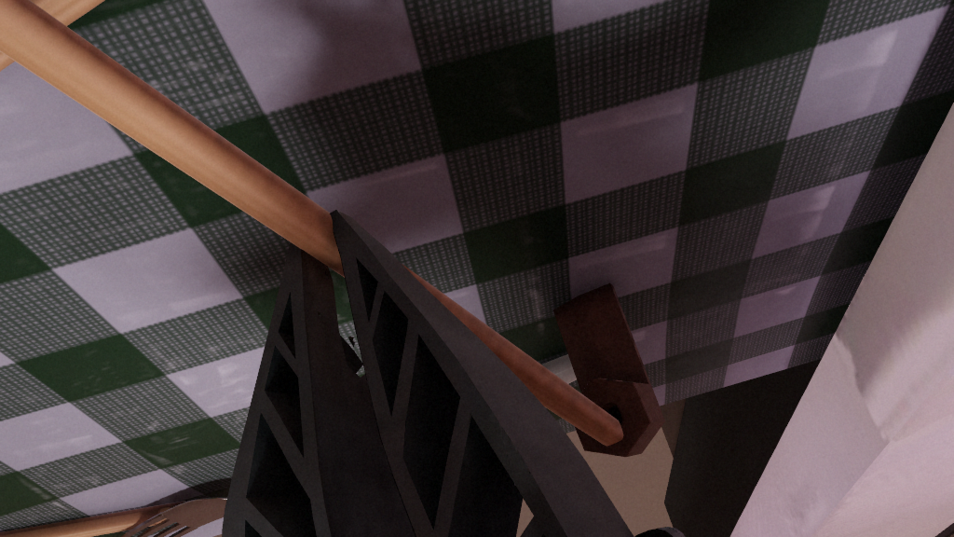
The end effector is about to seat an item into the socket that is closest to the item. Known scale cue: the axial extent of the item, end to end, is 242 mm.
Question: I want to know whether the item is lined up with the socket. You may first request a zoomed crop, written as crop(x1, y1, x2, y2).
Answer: crop(590, 380, 710, 500)
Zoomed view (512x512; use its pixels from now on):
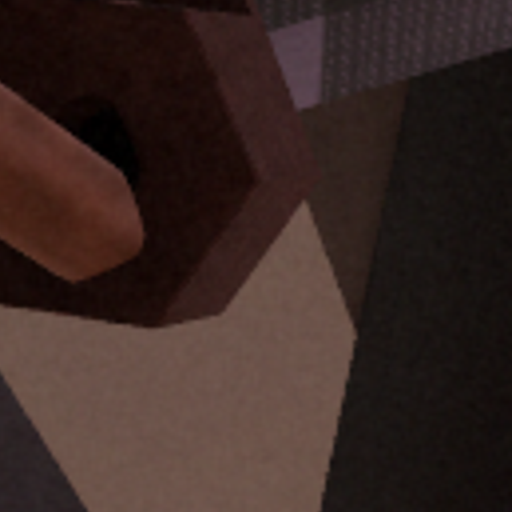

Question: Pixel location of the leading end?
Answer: (95, 227)

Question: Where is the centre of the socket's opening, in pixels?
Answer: (79, 156)

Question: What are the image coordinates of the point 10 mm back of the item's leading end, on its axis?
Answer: (33, 184)

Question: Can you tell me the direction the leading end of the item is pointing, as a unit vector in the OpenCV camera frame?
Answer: [0.47, 0.38, 0.80]

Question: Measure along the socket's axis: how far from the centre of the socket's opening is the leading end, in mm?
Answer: Unclear from nearly end-on: roughly 1 to 27 mm. A side view would settle it.

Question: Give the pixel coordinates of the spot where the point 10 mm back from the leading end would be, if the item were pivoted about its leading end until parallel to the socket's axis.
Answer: (53, 232)

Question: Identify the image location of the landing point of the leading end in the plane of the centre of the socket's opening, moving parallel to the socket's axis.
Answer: (140, 222)

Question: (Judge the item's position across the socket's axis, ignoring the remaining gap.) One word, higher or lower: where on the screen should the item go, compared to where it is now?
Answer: higher

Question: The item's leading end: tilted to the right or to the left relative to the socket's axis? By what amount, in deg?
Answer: 7° right

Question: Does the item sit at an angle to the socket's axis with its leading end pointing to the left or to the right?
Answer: right

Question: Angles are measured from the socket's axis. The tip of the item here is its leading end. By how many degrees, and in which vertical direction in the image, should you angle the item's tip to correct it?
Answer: 15° up

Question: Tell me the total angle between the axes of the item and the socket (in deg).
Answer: 17
